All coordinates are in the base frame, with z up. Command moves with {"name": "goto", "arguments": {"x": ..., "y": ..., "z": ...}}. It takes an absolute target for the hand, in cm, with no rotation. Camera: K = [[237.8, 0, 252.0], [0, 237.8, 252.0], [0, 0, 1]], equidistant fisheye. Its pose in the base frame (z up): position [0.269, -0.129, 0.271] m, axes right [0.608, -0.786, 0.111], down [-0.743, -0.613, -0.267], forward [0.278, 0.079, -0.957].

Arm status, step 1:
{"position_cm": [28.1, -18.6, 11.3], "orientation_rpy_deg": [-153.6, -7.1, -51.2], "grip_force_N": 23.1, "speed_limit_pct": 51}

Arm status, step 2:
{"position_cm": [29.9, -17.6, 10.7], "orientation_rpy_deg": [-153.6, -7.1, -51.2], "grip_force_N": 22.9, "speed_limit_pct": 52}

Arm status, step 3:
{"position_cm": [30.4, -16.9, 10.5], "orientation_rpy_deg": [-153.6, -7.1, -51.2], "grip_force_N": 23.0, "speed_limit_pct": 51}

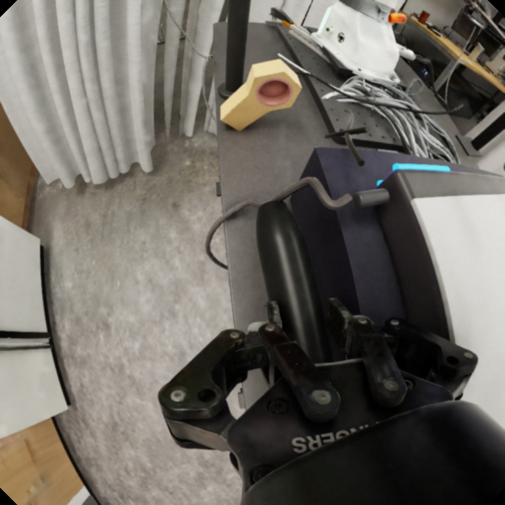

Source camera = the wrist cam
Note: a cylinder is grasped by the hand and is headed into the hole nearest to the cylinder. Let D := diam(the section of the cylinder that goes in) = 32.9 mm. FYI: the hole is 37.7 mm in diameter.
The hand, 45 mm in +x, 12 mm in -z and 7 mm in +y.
{"name": "goto", "arguments": {"x": 34.9, "y": -16.2, "z": 9.3}}

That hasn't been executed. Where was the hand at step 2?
[29.9, -17.6, 10.7]
